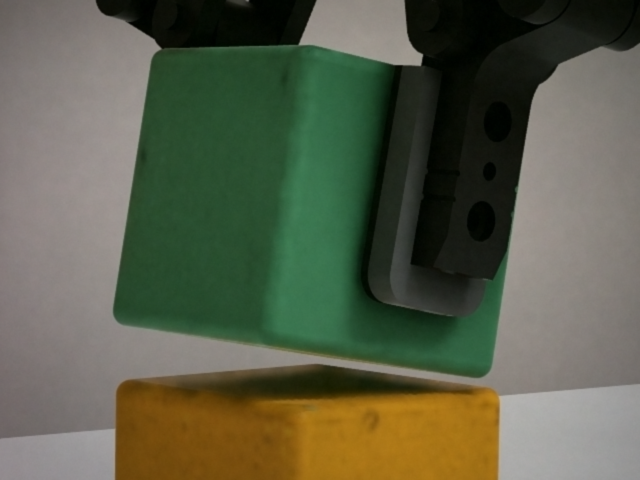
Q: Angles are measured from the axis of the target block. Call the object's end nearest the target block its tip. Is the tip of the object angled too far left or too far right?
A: Too far left
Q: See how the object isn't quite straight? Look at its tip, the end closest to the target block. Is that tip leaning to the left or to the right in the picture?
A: Left
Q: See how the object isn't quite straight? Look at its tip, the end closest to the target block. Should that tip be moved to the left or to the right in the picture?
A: Right
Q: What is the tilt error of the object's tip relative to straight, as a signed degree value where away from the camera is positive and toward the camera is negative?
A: -6.5°
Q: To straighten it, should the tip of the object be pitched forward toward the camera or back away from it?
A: The tip should be pitched back away from the camera.
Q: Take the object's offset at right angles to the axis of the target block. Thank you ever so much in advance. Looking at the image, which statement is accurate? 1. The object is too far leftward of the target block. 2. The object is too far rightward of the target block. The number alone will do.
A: 1
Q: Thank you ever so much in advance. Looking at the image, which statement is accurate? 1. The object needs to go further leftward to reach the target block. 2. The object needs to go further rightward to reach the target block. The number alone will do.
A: 2
